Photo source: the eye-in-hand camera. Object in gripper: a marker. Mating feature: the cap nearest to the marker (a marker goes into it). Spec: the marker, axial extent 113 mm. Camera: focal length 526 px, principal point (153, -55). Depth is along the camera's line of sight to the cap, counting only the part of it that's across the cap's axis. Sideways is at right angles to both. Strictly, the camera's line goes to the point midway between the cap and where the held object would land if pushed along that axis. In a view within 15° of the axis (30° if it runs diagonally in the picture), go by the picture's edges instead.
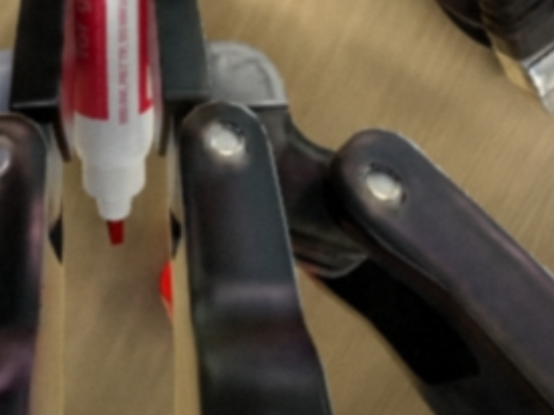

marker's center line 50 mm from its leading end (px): (112, 12)
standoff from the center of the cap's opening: 18.9 mm

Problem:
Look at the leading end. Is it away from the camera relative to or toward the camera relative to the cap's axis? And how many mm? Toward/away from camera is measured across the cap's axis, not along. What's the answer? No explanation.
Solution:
toward, 2.0 mm
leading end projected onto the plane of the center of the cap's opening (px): (152, 308)
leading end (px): (116, 240)

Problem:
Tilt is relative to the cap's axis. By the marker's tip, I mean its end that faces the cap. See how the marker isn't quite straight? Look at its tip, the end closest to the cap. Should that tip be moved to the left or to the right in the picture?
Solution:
Right
